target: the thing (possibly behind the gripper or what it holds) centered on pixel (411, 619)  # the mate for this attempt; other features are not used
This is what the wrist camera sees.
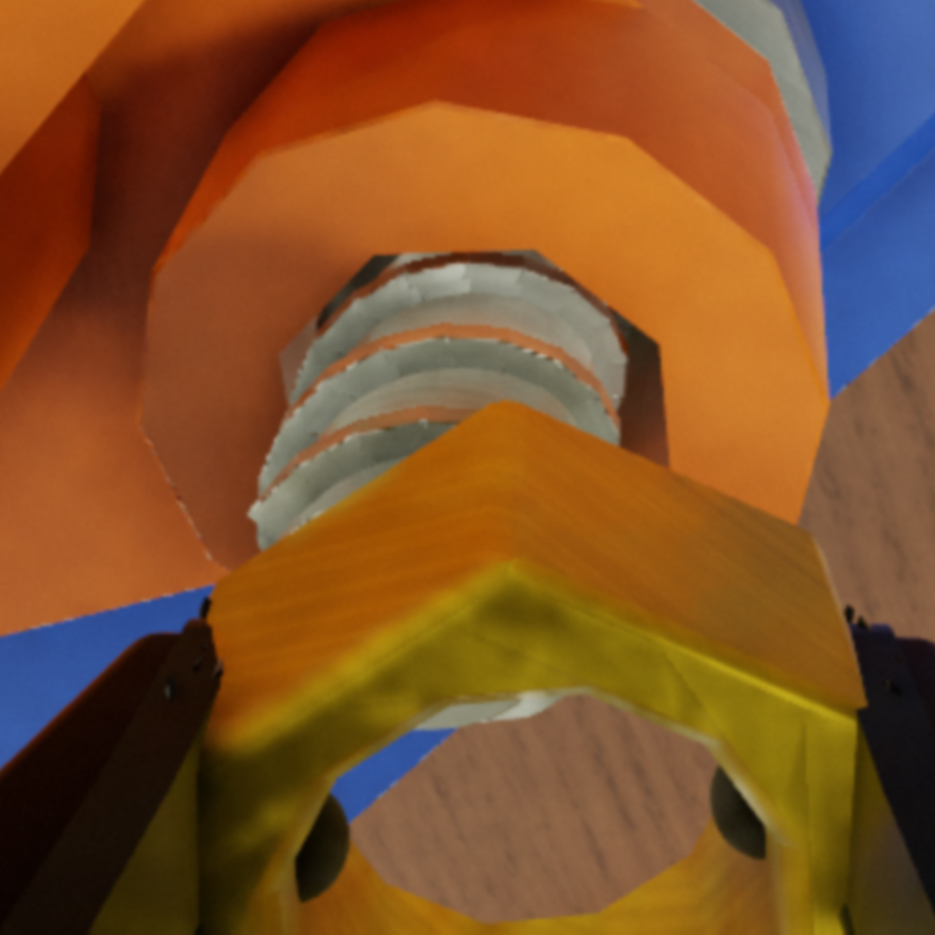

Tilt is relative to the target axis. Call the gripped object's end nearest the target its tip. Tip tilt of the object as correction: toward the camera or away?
As correction, the tip should be tilted 13° toward the camera.
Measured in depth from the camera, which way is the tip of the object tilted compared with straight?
Away from the camera
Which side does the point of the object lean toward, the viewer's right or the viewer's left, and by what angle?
The viewer's left, 5°
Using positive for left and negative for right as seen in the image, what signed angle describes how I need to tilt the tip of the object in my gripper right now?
-5°
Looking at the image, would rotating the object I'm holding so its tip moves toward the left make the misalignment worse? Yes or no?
Yes
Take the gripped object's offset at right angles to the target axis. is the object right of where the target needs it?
yes
